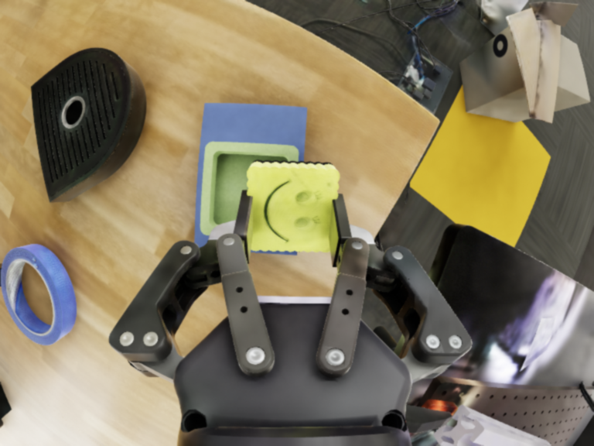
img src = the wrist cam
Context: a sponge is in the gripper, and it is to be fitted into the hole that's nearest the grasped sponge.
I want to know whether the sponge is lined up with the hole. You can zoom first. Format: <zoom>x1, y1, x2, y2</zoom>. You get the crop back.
<zoom>140, 50, 440, 350</zoom>
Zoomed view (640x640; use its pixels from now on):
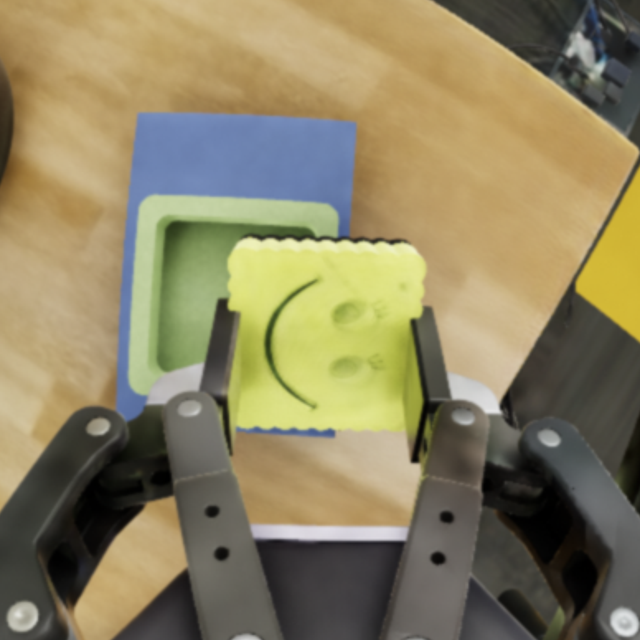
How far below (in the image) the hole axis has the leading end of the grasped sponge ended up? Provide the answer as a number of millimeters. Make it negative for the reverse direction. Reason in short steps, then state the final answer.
Leading end at [323, 320], hole at [230, 299]
Gap along the axis ≈ 11.6 mm
Pushed straight in, it lands at [321, 320]
Its miss has a component of 21.3 px down in the image
Scale that way ≈ 3.21 px/mm
Offset = 21.3 / 3.21 = 6.6 mm
Answer: 6.6
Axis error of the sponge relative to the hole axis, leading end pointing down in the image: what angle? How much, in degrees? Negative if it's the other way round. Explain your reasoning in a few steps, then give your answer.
Leading end at [323, 320]
20 mm back along its center line: [324, 343]
If it were straight, that would be at [325, 321]
The difference has a component of 21.8 px down in the image
At about 3.82 px/mm, that's 21.8 / 3.82 = 5.7 mm
Its rear end leans asin(5.7 / 20) = 17° that way, so its leading end points up in the image
Answer: -17
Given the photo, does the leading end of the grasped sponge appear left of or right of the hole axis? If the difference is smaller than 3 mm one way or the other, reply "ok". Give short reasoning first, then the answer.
Leading end at [323, 320], hole at [230, 299]
Gap along the axis ≈ 11.6 mm
Pushed straight in, it lands at [321, 320]
Its miss has a component of 91.3 px right
Scale that way ≈ 3.2 px/mm
Offset = 91.3 / 3.2 = 28.5 mm
Answer: Right
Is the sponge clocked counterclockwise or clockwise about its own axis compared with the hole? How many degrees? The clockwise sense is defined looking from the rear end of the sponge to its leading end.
Counterclockwise, 2°
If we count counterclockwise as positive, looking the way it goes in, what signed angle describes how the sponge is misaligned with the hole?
2°
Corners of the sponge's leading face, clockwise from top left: [236, 233], [414, 238], [401, 401], [238, 397]
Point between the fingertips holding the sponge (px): [323, 326]
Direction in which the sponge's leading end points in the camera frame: [-0.03, -0.37, 0.93]
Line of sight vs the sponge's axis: 18°
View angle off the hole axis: 7°
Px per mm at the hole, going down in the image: 3.2
